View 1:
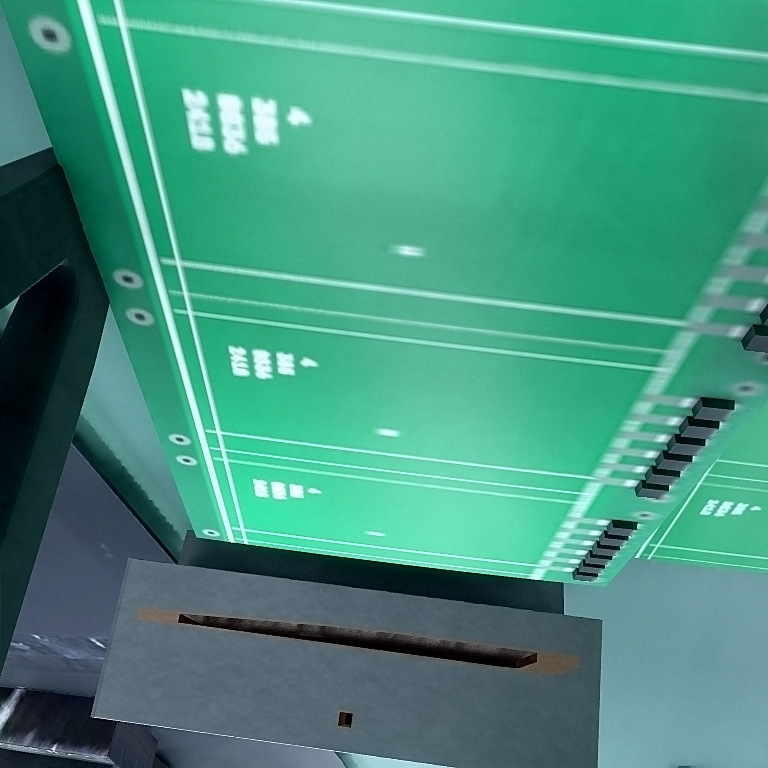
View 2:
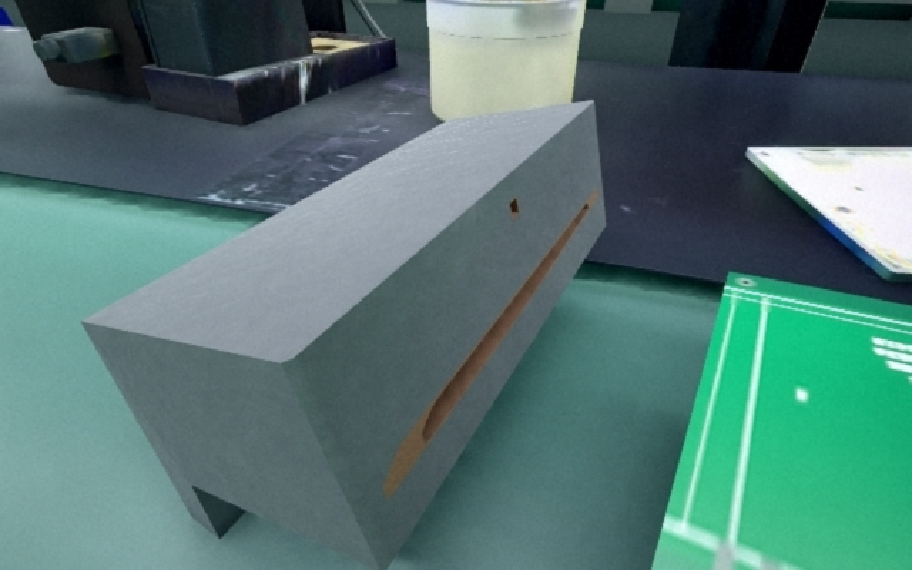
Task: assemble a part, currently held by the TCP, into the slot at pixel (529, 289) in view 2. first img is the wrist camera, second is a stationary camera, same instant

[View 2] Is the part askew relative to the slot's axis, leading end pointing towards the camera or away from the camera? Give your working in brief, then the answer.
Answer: If it were straight, the part would be seen about 85° from end-on
It's seen about 90° from end-on
Its tail end leans 90 - 85 = 5° away from the camera, so its leading end points towards the camera
Final answer: towards
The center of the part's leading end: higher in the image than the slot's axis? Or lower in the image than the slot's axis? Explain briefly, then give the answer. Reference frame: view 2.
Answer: Leading end at (697, 392), slot at (529, 289)
Gap along the axis ≈ 31.3 mm
Pushed straight in, it lands at (524, 365)
Its miss has a component of 76.8 px down in the image
Scale that way ≈ 5.03 px/mm
Offset = 76.8 / 5.03 = 15.3 mm
Final answer: lower
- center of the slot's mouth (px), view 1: (356, 637)
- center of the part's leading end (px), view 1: (400, 559)
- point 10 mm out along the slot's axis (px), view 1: (354, 633)
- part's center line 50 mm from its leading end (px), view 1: (424, 438)
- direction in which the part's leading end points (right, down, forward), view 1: [-0.05, 0.53, 0.85]
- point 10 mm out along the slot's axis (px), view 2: (578, 292)
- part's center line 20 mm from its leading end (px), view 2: (841, 436)
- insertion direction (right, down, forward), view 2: [-0.85, -0.06, 0.53]
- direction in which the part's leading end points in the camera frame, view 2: [-0.86, -0.23, 0.45]
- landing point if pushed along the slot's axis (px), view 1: (398, 583)
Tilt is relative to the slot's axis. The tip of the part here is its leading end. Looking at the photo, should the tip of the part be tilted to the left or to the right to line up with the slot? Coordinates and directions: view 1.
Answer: To the right.
